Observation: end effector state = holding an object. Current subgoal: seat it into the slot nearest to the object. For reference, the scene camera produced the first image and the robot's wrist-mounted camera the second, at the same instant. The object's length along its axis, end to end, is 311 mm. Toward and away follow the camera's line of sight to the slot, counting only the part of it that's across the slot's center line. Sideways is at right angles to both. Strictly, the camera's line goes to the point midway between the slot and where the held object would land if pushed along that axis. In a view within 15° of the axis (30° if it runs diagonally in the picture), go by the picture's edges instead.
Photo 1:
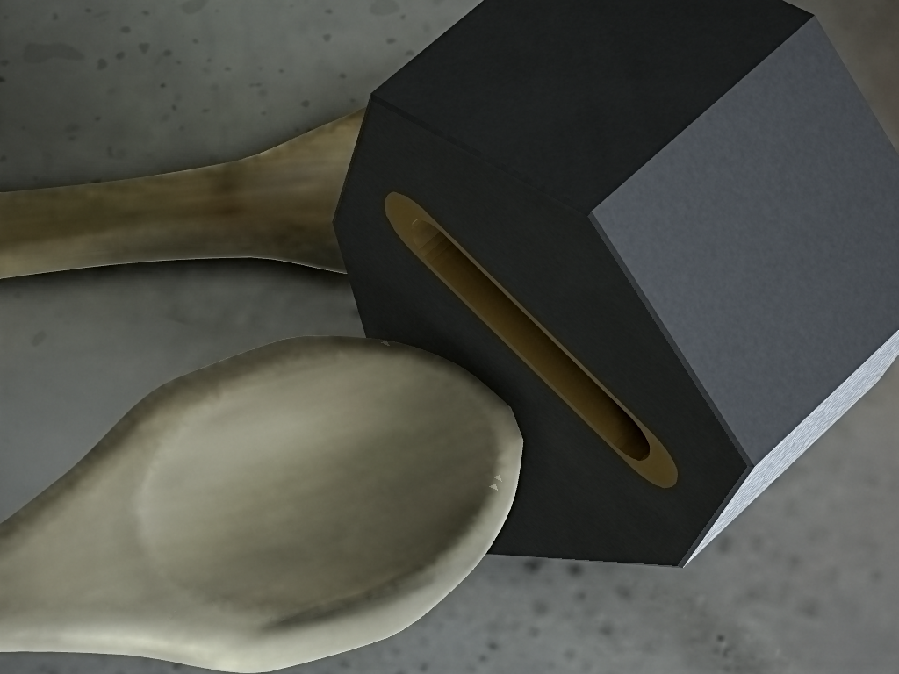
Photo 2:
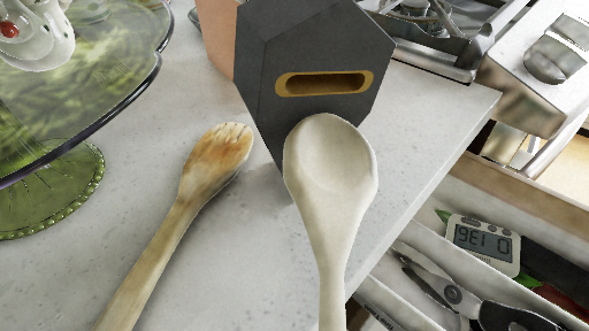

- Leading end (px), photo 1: (517,425)
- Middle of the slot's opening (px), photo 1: (528,339)
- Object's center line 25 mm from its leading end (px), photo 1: (379,471)
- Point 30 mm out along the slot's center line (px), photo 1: (401,453)
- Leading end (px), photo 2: (328,116)
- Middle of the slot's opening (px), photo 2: (327,83)
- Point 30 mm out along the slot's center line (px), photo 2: (351,110)
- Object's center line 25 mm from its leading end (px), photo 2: (329,142)
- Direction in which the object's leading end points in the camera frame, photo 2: [0.05, -0.74, 0.67]
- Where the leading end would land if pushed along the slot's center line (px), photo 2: (326,113)
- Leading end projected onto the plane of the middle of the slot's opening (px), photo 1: (529,413)
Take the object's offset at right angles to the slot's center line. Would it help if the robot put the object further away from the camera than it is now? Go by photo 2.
No
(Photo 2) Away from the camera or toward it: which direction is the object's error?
Away from the camera.
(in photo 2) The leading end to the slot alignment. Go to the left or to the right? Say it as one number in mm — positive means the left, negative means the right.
-12.2
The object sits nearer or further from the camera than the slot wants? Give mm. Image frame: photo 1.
Further, 21.0 mm.
